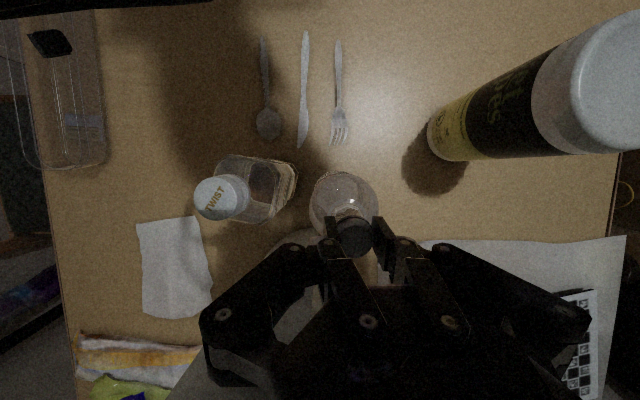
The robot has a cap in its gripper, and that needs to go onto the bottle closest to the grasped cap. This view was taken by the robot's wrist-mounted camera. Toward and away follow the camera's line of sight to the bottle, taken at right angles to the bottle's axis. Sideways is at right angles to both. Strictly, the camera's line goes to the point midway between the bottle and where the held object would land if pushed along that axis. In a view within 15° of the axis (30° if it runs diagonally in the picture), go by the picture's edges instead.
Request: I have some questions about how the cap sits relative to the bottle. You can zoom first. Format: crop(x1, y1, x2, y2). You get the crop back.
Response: crop(300, 190, 400, 290)
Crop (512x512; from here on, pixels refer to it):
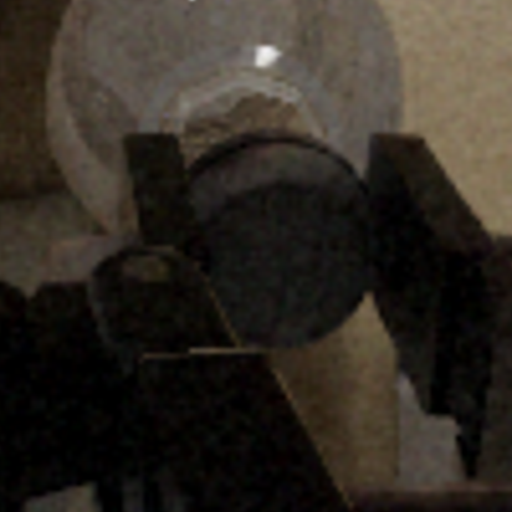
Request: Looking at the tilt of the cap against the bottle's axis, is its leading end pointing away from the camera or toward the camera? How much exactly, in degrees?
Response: toward, 11 deg
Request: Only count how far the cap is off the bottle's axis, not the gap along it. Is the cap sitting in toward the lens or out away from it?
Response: out
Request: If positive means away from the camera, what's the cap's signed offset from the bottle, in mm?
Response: +8.9 mm
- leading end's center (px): [267, 228]
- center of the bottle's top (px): [245, 160]
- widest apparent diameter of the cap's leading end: 210 px
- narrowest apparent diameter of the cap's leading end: 190 px
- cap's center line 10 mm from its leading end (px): [280, 262]
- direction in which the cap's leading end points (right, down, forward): [-0.04, -0.31, 0.95]
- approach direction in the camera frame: [0.02, -0.14, 0.99]
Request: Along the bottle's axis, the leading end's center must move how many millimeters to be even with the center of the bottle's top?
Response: Unclear from nearly end-on: about 0 to 16 mm. A side view would settle it.
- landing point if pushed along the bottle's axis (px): [263, 217]
